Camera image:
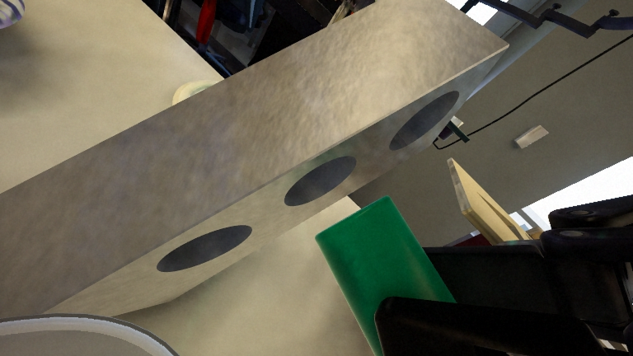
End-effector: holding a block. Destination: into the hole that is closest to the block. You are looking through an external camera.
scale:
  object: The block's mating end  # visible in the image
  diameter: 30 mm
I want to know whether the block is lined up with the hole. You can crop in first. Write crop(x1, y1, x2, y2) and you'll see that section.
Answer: crop(230, 86, 500, 356)
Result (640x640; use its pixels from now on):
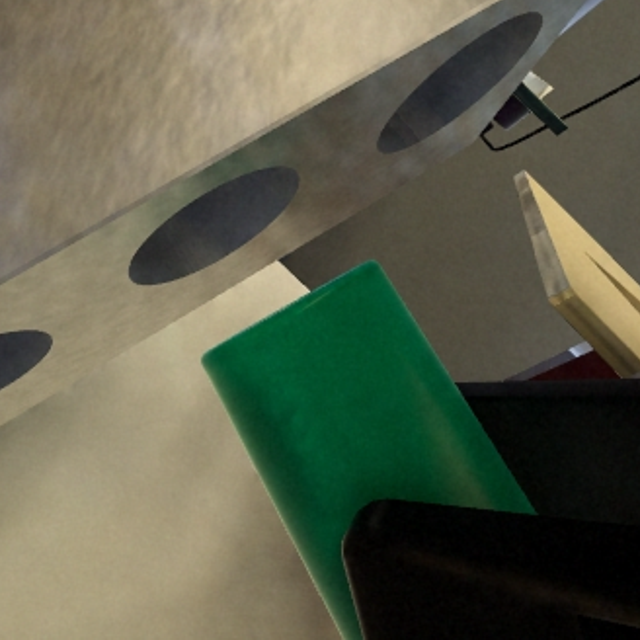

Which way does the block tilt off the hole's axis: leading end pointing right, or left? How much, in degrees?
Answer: right, 3 degrees

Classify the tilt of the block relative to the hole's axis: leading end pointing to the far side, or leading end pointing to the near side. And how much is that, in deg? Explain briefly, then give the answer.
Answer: If it were straight, the block would be seen about 82° from end-on
It's seen about 91° from end-on
Its tail end leans 91 - 82 = 9° to the far side, so its leading end points to the near side
Answer: near side, 9 degrees

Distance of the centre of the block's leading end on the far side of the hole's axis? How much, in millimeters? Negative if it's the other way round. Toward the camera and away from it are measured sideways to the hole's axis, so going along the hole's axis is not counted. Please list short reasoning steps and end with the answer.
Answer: Leading end at [285, 306], hole at [217, 230]
Gap along the axis ≈ 16.4 mm
Pushed straight in, it lands at [228, 219]
Its miss has a component of 3.2 px to the near side
Scale that way ≈ 2.02 px/mm
Offset = 3.2 / 2.02 = 1.6 mm
Answer: -1.6

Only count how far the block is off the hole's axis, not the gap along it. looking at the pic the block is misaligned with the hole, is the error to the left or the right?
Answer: to the right

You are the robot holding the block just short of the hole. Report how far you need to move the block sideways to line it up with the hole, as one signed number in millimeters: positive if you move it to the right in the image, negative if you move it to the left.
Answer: -2.6 mm

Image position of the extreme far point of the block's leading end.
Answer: [283, 306]

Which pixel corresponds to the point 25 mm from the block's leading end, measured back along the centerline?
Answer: [378, 467]

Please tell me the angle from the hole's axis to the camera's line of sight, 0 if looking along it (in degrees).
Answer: 71 degrees

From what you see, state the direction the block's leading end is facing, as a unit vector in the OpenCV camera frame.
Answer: [-0.48, -0.85, 0.22]

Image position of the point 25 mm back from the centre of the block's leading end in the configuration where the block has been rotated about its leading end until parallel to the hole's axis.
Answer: [390, 470]

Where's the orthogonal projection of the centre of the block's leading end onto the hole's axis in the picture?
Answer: [271, 317]

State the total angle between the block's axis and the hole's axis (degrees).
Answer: 9 degrees
